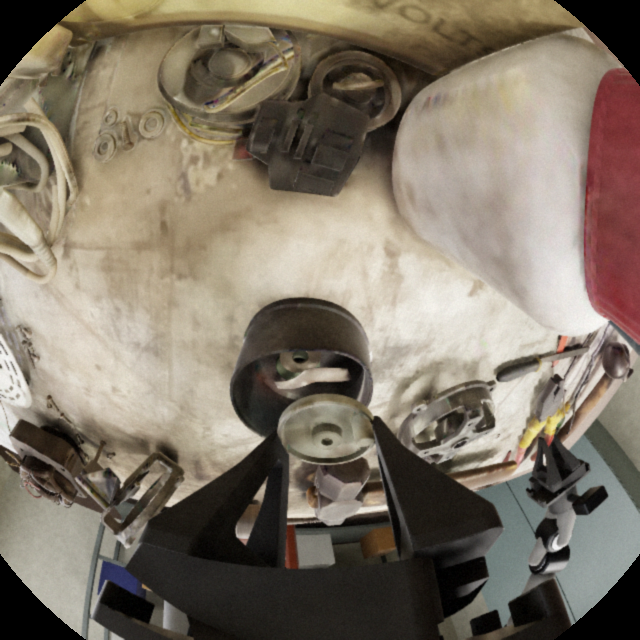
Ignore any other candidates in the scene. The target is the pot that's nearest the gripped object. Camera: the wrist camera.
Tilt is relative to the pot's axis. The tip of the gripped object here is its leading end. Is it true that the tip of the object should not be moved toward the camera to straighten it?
No
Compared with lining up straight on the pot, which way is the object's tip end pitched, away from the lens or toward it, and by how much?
Away from the lens, 5°
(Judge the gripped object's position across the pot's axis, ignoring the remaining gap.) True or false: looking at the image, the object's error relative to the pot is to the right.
True
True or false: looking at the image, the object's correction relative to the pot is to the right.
False
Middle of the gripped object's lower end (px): [326, 428]
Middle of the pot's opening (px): [301, 406]
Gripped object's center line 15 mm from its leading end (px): [326, 455]
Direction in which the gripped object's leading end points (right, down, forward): [0.04, -0.43, 0.90]
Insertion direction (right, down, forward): [-0.14, -0.49, 0.86]
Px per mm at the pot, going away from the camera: 1.4
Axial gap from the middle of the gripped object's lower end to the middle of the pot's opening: 16.1 mm
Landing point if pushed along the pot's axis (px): [321, 403]
